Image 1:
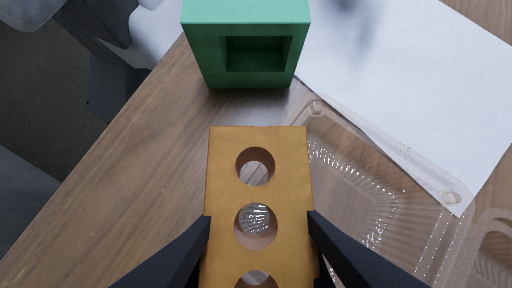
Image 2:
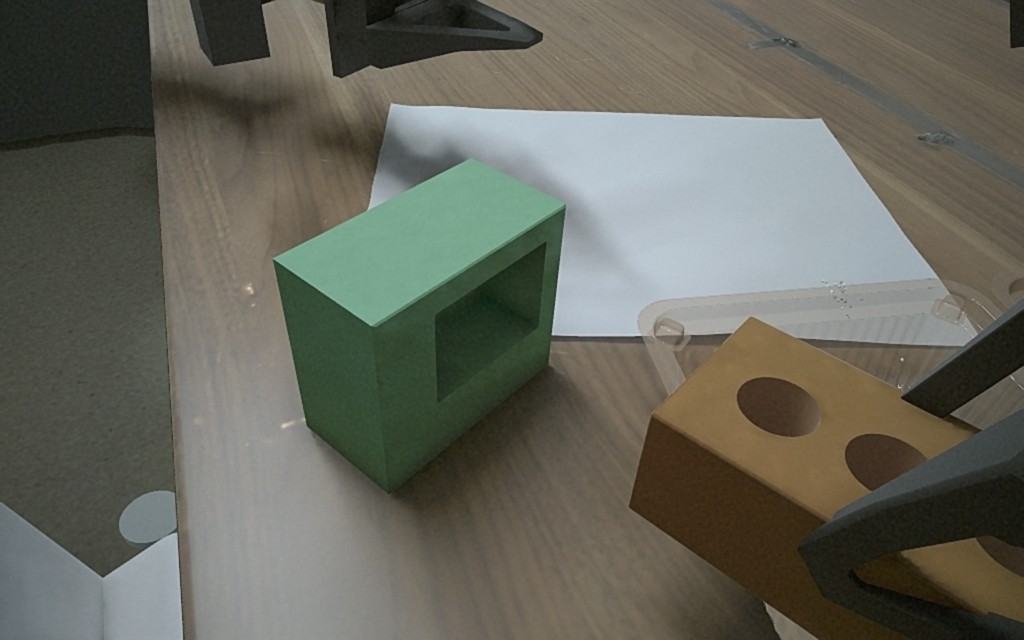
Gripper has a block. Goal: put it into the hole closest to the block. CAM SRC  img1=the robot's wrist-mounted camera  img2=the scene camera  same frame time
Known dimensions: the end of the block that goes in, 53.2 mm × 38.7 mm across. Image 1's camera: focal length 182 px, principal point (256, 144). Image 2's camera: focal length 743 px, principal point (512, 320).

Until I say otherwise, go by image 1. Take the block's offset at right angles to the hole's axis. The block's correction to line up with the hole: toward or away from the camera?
Away
